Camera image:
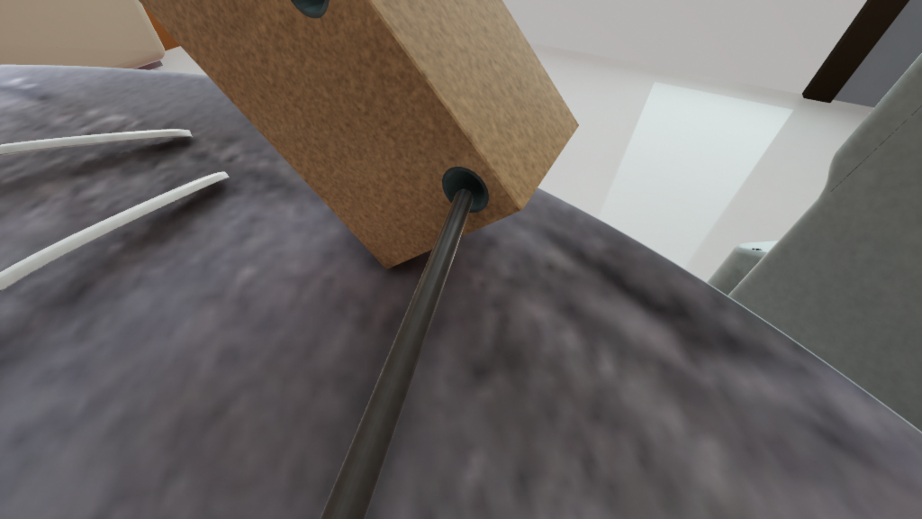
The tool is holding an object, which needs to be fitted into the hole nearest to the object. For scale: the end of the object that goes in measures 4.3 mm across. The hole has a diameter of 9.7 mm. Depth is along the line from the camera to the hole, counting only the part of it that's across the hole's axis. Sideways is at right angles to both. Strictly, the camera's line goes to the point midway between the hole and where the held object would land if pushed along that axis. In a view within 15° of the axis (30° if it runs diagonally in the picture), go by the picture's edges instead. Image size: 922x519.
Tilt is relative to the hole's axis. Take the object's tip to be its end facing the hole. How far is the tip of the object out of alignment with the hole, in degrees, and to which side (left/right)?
13 degrees, left
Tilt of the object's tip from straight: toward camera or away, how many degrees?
Away, 8°
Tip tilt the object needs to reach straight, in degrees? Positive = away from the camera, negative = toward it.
-8°
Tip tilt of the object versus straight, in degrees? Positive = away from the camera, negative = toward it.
+8°
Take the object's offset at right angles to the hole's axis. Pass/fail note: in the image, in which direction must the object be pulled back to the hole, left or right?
Left
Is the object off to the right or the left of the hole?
It's off to the right.
